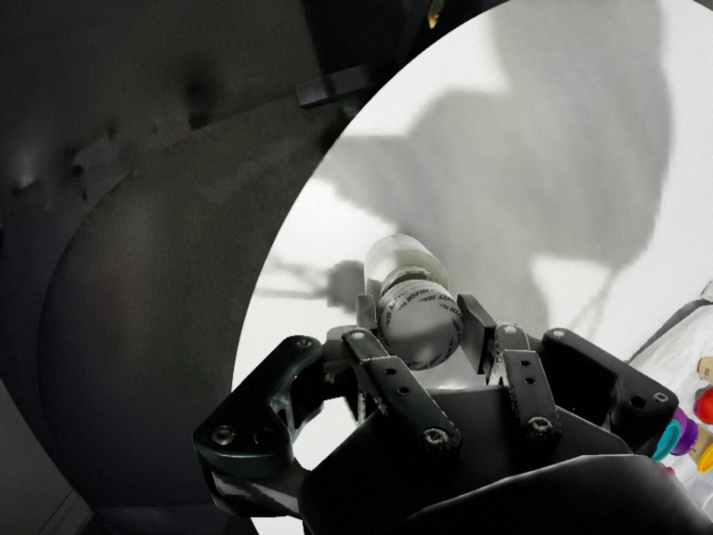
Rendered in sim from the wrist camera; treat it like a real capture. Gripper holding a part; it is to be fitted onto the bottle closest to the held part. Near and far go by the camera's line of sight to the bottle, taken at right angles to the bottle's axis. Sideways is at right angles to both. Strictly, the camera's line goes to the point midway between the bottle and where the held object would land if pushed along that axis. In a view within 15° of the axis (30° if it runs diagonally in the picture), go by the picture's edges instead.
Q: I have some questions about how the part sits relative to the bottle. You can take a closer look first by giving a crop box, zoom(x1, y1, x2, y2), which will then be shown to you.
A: zoom(350, 240, 490, 380)
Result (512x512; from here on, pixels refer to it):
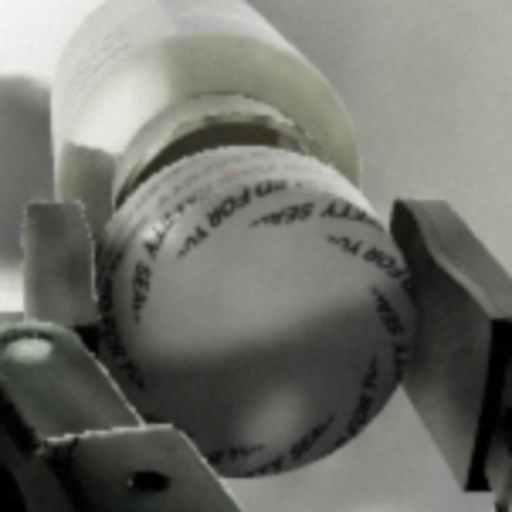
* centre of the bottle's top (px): (232, 232)
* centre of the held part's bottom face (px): (234, 279)
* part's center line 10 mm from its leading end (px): (247, 313)
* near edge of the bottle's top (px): (184, 122)
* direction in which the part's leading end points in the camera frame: [-0.02, -0.29, 0.96]
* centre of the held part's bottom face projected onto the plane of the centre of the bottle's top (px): (227, 263)
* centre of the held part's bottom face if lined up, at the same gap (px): (239, 248)
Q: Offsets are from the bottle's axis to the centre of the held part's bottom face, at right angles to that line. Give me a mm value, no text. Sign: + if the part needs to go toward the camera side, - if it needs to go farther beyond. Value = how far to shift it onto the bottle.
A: 3.8
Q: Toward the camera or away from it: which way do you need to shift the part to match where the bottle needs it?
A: Toward
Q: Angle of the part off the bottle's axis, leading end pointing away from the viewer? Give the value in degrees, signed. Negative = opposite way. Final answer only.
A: -4
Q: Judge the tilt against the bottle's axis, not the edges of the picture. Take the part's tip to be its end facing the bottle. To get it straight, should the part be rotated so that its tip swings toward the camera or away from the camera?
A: Away from the camera
